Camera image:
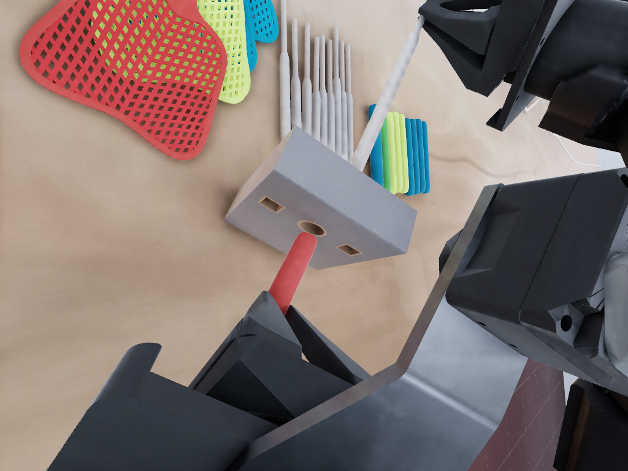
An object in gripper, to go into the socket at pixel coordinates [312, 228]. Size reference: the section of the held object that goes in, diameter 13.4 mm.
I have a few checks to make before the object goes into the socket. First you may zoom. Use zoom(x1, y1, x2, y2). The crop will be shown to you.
zoom(210, 180, 370, 340)
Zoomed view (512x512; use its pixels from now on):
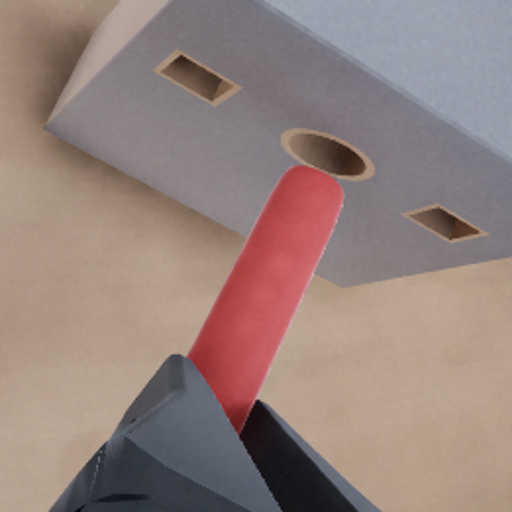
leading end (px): (316, 181)
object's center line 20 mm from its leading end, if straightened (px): (277, 279)
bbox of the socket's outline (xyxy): [289, 133, 365, 176]
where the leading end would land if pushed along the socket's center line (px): (335, 133)
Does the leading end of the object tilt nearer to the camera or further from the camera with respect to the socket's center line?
further
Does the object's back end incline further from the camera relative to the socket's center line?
no
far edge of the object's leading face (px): (311, 193)
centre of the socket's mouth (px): (327, 155)
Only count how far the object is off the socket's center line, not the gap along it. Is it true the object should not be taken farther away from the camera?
No
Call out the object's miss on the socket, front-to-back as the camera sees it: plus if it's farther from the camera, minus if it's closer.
-11.3 mm
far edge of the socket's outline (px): (321, 169)
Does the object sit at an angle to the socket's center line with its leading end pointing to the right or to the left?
right
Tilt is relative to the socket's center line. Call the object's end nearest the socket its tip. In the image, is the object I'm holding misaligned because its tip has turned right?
Yes
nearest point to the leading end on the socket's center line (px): (309, 201)
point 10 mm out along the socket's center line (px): (309, 199)
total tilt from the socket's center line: 5°
